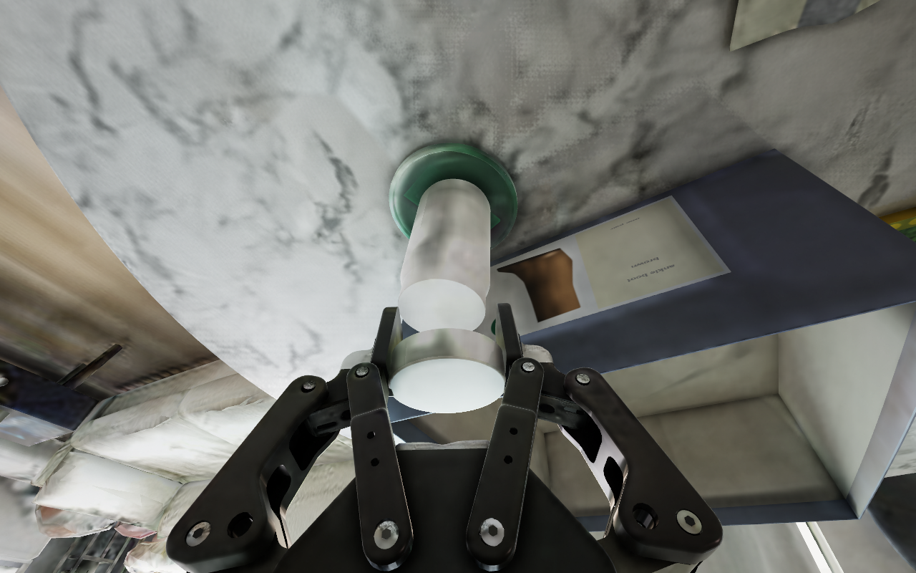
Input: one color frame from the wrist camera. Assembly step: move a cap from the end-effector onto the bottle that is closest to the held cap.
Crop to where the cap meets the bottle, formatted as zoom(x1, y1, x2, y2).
zoom(380, 240, 550, 410)
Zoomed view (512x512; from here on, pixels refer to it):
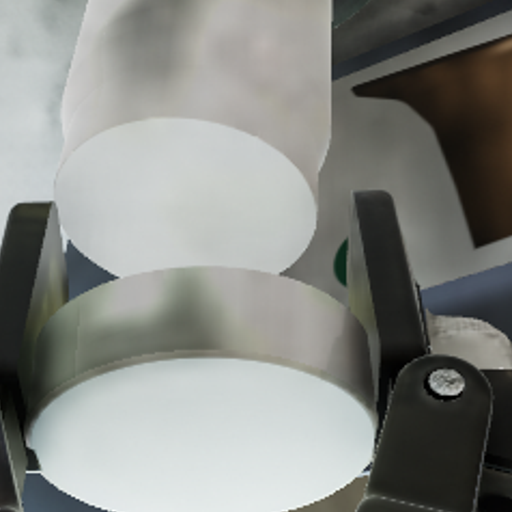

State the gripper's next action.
Swing the cap's back end 6° to the left, pivoting on its leading end. Move the cap 6 mm to the left. Then slide it straight on.

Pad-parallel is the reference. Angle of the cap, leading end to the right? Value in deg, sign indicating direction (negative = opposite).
0
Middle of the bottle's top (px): (184, 213)
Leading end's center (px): (203, 365)
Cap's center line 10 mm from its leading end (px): (203, 428)
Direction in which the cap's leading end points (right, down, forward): [-0.02, -0.73, 0.68]
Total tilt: 6°
